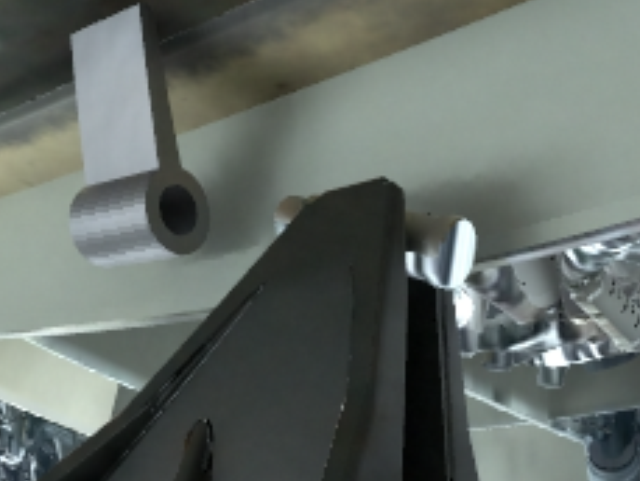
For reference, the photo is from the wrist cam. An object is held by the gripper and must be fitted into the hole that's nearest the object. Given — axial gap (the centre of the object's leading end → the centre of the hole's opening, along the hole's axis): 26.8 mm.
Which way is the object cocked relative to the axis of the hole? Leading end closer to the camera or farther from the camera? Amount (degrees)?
Farther, 7°
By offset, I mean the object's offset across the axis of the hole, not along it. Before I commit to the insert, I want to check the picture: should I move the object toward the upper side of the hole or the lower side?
Move it toward the upper side in the picture.
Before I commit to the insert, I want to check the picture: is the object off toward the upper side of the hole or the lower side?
It's off toward the lower side in the picture.
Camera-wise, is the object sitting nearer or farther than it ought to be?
nearer
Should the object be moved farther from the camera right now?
Yes
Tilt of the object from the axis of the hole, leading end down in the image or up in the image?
Up
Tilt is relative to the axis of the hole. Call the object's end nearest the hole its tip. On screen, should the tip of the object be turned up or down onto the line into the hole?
down
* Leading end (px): (287,217)
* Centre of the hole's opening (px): (178,210)
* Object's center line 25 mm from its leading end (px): (444,250)
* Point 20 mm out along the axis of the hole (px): (273,189)
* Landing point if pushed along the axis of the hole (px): (153,242)
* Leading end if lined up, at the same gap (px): (309,181)
